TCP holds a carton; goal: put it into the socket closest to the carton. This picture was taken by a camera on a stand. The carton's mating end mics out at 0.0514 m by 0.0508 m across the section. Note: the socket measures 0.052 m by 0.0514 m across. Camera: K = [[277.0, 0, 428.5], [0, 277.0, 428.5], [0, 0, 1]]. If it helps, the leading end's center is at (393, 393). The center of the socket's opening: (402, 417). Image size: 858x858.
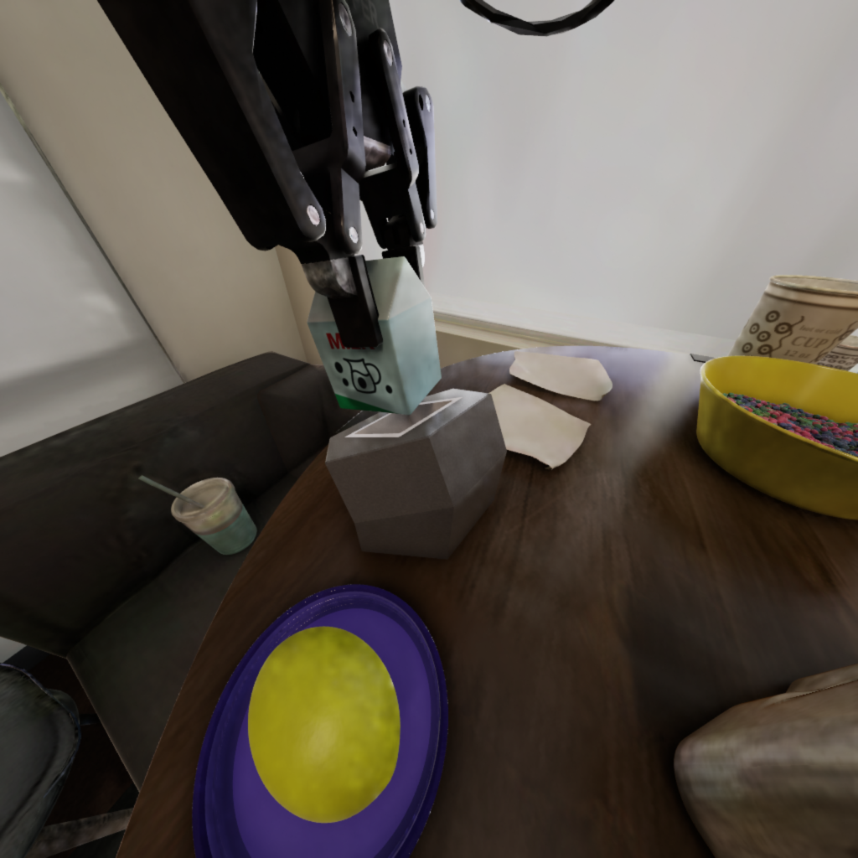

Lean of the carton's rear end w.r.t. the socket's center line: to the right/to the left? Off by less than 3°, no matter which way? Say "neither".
right
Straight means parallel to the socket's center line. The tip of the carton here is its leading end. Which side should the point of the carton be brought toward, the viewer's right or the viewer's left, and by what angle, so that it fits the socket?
The viewer's right, 6°
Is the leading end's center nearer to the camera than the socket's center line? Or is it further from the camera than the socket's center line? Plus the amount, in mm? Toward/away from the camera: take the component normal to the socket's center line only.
Hard to tell from this view: probably between 2.0 mm nearer and 12.0 mm further. I'd look again from closer, or from another side.
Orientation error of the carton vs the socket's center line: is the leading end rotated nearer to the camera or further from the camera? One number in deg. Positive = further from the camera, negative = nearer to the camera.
19
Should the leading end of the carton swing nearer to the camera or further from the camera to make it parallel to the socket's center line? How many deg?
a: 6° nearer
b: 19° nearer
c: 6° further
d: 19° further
b
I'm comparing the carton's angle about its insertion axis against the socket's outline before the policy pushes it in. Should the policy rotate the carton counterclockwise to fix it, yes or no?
No.
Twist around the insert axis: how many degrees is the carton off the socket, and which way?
15°, counterclockwise
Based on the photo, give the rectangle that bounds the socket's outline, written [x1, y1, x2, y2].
[352, 400, 453, 434]
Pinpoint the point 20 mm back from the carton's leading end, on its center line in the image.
(386, 365)
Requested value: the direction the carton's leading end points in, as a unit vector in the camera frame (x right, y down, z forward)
[0.15, 0.81, 0.57]
